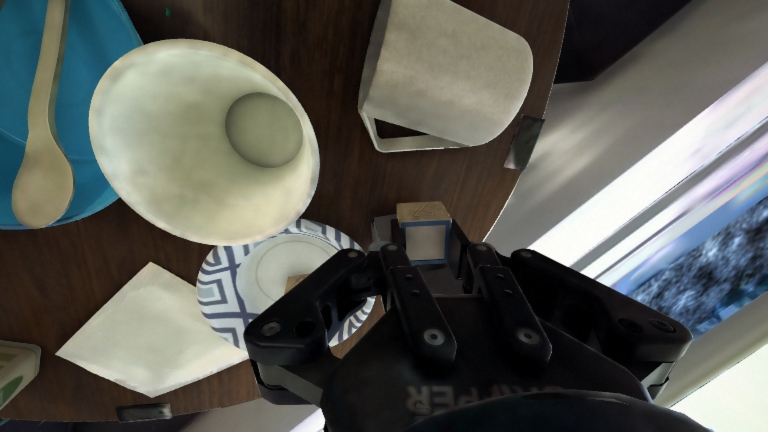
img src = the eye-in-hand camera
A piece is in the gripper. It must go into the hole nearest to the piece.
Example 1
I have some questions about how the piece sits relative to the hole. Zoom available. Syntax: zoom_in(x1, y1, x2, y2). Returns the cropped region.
zoom_in(330, 180, 530, 380)
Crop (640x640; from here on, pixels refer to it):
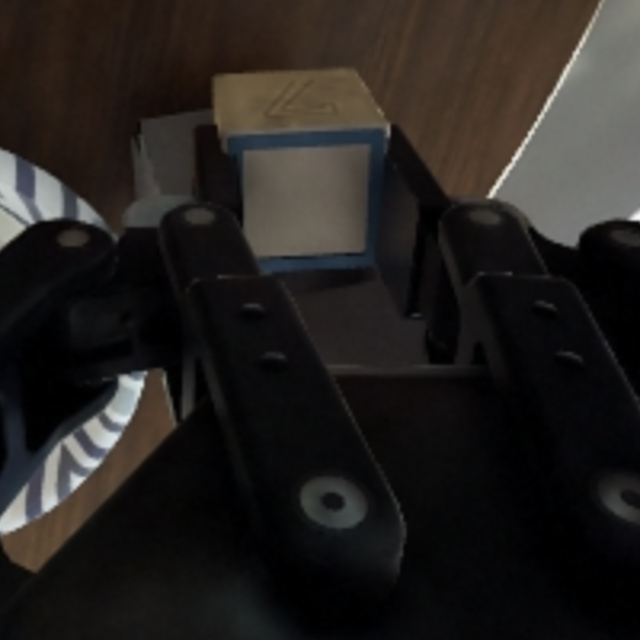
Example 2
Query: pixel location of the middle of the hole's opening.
(290, 240)
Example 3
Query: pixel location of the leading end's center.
(293, 232)
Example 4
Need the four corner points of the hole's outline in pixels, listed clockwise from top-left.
(208, 205), (332, 182), (382, 279), (242, 307)
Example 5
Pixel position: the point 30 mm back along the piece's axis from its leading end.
(296, 97)
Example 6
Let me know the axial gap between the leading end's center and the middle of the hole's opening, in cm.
2.3 cm
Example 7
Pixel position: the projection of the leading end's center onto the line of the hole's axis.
(294, 170)
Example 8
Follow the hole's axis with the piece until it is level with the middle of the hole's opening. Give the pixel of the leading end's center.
(289, 303)
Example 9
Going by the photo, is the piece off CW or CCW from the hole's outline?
It's off 9° CW.
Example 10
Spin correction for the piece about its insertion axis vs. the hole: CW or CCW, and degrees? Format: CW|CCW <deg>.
CCW 9
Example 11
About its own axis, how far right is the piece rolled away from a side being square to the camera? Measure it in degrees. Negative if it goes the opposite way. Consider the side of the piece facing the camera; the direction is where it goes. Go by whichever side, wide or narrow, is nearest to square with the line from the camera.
10
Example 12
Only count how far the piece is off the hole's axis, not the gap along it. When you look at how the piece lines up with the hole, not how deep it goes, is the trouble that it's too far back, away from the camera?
No
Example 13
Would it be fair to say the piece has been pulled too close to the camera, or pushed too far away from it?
pulled
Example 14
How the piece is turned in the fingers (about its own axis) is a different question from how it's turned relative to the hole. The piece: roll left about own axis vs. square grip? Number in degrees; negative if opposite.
-1
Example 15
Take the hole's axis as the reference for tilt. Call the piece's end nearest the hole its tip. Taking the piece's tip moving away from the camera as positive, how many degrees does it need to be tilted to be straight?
16°
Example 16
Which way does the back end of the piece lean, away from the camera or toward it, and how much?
Away from the camera, 16 degrees.
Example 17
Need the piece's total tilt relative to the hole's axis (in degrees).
16 degrees
